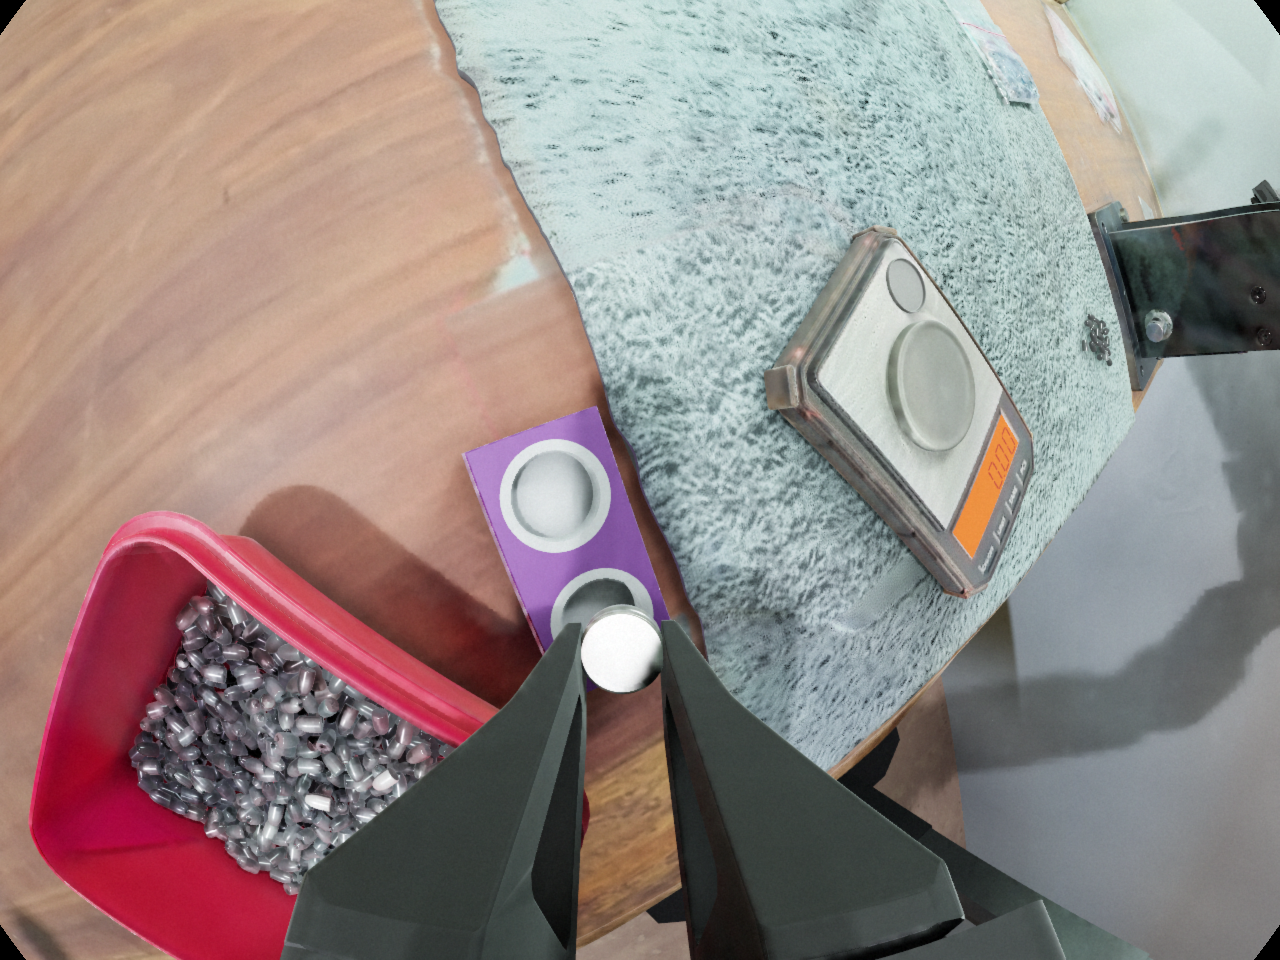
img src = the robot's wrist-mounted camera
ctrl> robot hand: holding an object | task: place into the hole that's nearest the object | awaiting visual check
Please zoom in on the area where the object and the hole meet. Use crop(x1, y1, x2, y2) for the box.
crop(530, 560, 690, 720)
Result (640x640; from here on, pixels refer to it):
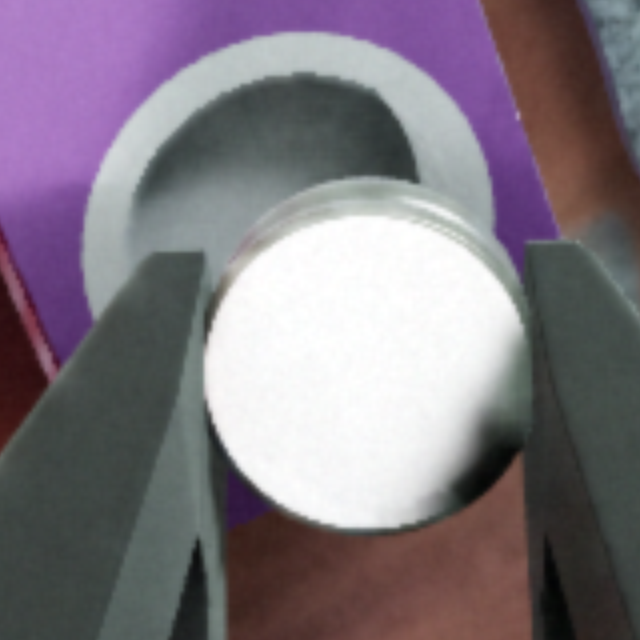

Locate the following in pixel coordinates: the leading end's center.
(370, 331)

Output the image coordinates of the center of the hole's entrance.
(293, 241)

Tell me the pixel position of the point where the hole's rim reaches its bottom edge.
(296, 401)

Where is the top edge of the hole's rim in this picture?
(291, 73)

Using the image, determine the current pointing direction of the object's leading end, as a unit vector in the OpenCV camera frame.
[-0.02, 0.10, 0.99]

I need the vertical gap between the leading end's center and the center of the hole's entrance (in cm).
1.5 cm

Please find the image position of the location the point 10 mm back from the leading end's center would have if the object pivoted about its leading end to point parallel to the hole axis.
(435, 395)

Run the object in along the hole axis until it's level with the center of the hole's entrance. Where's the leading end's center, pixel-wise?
(288, 249)

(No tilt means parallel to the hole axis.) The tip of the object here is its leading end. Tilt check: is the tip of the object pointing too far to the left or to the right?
right

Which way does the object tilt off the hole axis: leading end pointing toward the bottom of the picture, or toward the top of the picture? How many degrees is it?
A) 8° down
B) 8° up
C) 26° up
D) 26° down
A

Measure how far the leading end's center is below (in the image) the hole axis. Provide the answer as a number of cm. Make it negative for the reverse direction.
0.0

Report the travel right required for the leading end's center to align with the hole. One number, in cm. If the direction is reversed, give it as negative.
0.0

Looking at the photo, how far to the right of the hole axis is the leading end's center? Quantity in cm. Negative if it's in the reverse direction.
0.0
